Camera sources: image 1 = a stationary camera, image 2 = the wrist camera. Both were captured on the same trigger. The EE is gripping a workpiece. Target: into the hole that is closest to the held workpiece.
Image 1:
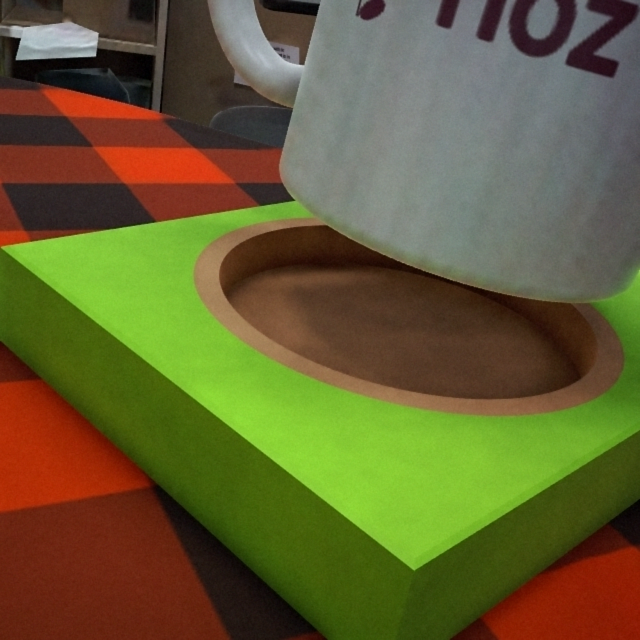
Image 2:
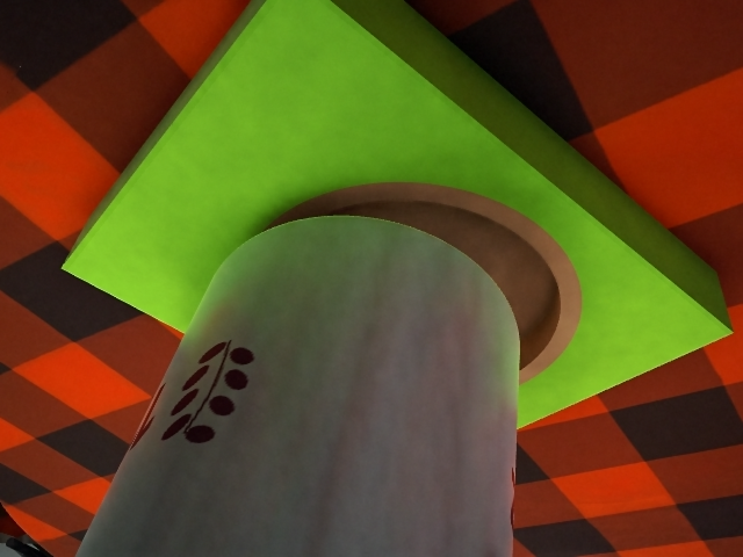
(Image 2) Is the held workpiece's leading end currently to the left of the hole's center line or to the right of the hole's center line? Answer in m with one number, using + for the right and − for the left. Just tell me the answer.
-0.0116

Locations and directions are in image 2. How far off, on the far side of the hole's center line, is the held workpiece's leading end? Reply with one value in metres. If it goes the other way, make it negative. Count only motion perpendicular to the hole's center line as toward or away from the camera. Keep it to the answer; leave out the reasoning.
-0.0061

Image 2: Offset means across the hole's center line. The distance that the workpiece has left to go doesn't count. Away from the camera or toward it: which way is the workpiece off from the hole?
toward

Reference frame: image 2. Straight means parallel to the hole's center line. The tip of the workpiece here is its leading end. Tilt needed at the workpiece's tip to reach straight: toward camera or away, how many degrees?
Toward, 5°

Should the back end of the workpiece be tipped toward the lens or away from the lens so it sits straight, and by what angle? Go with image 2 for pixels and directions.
Away from the lens, 5°

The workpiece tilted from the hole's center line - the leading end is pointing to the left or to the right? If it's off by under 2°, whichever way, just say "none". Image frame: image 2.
Right
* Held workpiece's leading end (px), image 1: [450, 225]
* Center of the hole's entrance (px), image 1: [407, 296]
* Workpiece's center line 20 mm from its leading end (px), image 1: [479, 141]
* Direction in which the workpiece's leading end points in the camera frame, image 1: [-0.26, 0.88, 0.40]
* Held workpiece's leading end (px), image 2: [360, 335]
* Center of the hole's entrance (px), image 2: [405, 313]
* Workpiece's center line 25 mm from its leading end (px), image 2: [342, 410]
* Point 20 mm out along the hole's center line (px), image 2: [399, 370]
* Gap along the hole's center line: 0.0147 m
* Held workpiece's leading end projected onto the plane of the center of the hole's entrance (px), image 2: [366, 293]
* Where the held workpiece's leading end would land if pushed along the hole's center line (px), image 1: [436, 283]

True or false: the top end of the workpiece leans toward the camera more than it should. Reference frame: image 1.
False

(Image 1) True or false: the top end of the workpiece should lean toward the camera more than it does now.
True
